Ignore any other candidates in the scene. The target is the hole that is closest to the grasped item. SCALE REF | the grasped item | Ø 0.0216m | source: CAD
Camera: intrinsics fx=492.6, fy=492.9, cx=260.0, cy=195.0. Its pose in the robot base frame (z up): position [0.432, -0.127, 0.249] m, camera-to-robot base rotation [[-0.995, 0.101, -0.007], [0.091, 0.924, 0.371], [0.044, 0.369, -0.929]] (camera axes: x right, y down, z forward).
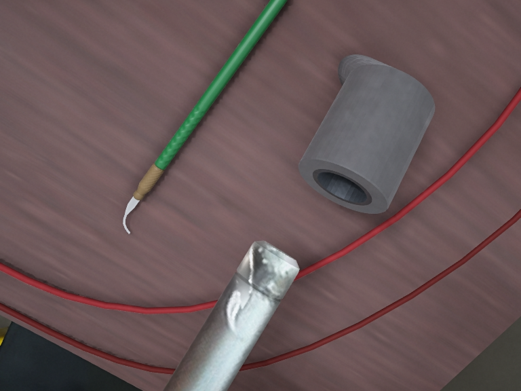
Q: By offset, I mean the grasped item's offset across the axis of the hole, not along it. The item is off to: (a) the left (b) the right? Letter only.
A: a
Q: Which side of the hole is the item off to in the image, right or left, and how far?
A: Left, 10.2 mm
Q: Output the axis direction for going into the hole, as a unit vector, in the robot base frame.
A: [-0.56, -0.62, -0.54]
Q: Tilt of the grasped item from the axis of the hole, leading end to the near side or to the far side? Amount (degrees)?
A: Near side, 14°
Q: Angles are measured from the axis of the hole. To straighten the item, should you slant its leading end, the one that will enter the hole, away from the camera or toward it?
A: away
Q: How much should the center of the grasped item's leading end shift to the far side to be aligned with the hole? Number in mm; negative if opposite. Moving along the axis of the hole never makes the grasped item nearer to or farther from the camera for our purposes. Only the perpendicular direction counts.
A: 0.6
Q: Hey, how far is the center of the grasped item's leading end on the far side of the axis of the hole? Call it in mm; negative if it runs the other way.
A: -0.6
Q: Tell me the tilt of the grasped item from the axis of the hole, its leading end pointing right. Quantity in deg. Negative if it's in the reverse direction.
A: 3
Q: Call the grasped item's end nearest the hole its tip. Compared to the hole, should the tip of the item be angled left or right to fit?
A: Left.
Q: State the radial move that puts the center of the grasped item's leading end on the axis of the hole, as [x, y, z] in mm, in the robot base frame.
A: [-8.4, 5.2, 2.8]
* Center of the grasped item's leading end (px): (279, 250)
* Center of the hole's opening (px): (341, 187)
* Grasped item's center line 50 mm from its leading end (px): (214, 358)
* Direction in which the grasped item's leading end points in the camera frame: [0.52, -0.85, 0.03]
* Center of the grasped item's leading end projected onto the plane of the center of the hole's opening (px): (320, 176)
